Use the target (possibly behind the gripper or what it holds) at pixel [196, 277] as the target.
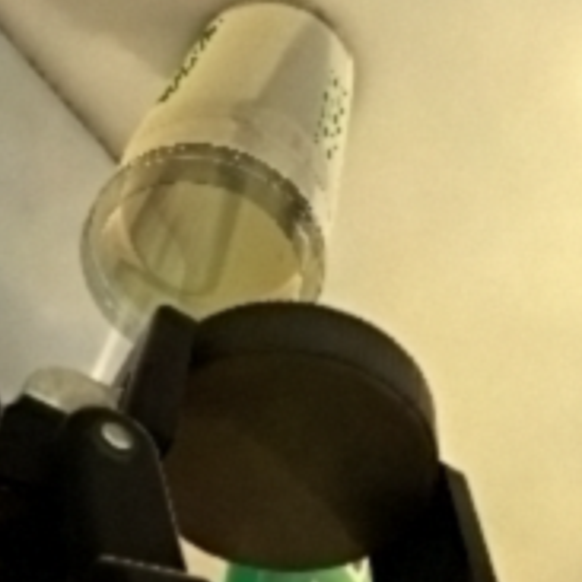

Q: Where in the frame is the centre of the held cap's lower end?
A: [288, 424]
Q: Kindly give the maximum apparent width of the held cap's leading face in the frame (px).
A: 293 px
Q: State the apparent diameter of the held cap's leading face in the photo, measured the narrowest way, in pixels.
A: 224 px
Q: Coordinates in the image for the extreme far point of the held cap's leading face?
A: [258, 521]
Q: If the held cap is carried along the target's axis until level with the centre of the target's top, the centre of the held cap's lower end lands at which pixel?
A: [299, 354]
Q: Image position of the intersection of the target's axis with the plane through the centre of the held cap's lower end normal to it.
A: [172, 343]
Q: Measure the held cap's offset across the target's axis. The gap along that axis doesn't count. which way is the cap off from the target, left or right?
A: right
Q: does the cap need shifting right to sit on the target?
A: no
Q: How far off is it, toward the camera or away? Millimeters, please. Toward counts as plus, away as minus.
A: -11.7 mm
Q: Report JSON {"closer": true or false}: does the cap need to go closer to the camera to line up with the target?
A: {"closer": true}
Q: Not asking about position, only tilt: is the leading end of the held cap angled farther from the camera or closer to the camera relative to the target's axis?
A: farther
